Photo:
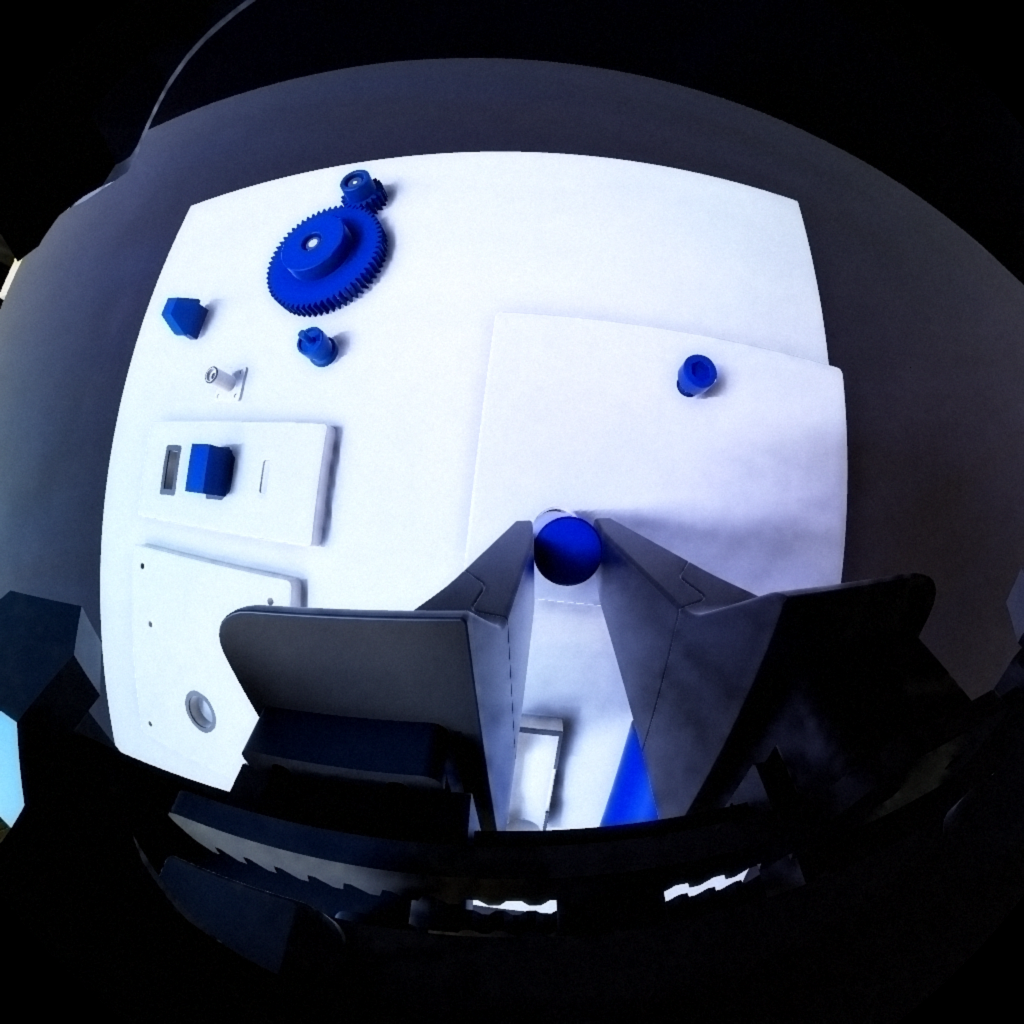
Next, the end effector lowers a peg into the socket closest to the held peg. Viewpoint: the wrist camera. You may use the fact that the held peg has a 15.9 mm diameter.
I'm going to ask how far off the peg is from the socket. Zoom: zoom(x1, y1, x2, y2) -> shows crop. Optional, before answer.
zoom(480, 470, 600, 590)
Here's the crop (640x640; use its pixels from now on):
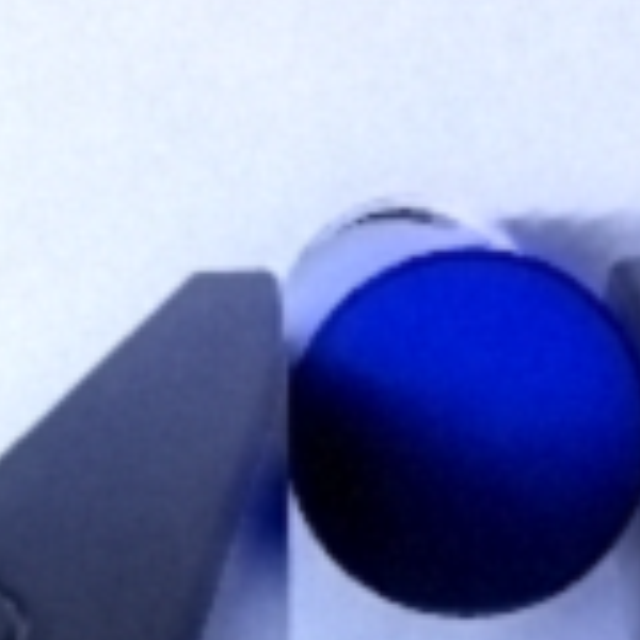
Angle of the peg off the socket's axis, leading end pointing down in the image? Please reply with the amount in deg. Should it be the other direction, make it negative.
-5
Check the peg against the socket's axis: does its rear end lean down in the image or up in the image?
down
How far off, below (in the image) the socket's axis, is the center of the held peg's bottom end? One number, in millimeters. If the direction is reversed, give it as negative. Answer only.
+1.3
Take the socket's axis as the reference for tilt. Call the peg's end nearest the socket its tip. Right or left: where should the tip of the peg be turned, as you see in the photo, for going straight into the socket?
right
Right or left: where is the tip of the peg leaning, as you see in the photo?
left
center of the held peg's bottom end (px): (390, 345)
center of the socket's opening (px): (412, 325)
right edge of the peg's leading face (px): (515, 344)
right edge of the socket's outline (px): (543, 324)
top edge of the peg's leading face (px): (390, 219)
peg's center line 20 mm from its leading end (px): (415, 374)
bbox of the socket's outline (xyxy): [282, 194, 541, 454]
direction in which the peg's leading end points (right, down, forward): [0.02, -0.03, 1.00]
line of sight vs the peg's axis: 6 deg
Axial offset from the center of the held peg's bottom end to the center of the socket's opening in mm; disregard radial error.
Unclear when looking along the axis: roughly 0 to 11 mm. A look from the side would help.
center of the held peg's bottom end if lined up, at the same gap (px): (413, 324)
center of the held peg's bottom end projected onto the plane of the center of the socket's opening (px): (388, 345)
